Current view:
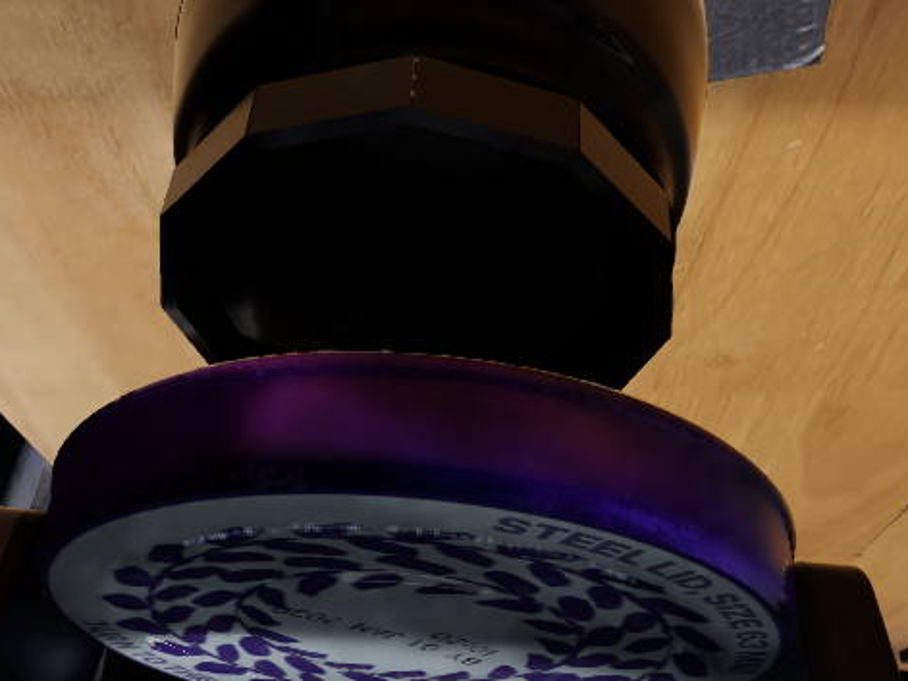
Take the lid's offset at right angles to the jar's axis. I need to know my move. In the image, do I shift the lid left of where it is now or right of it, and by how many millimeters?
Left of it, 2.5 mm
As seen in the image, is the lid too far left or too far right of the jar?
Too far right
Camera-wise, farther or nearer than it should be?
Nearer
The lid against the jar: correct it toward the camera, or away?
away
